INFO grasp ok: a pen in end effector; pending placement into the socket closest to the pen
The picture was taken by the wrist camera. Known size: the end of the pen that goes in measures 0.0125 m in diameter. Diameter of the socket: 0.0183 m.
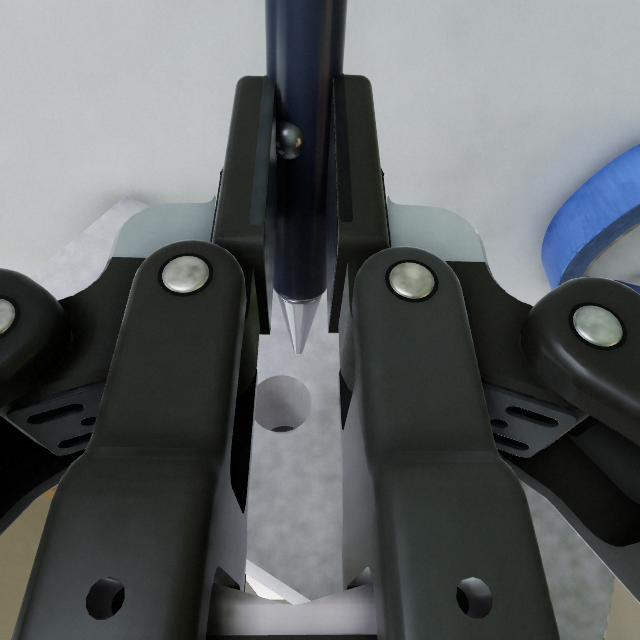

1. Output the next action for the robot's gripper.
Tilt the pen's back end 16.0 degrees toward the camera, pivoting on its leading end. Shift the pen 5.1 mm left. Then slide it straight in.
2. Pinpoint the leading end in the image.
[298, 352]
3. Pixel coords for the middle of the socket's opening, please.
[280, 402]
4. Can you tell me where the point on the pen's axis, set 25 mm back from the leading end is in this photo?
[300, 266]
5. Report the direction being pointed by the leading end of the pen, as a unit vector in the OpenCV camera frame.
[-0.04, 0.77, 0.63]
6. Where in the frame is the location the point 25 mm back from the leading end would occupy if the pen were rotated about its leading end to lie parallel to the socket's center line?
[298, 288]
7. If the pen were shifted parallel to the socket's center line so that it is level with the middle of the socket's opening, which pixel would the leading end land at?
[298, 404]
